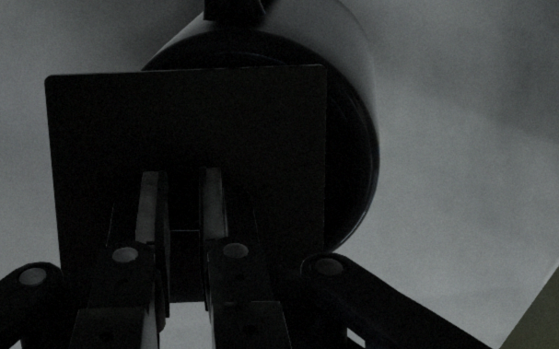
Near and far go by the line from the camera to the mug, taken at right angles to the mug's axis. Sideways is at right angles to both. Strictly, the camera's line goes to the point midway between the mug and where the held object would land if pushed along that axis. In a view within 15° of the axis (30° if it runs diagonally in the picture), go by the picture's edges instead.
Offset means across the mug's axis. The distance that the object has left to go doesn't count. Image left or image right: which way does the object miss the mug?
Image left
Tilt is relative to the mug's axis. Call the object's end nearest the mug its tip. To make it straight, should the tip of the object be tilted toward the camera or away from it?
The tip should be tilted 12° toward the camera.
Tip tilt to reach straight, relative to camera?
12° toward the camera.
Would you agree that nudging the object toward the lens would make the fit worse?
No
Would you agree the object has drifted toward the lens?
No
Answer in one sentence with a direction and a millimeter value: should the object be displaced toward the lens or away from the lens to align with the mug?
It should be displaced 9.2 mm toward the lens.
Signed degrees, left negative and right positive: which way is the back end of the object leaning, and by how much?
+12°
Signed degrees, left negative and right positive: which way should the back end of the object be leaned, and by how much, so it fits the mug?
-12°
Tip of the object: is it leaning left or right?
Left.
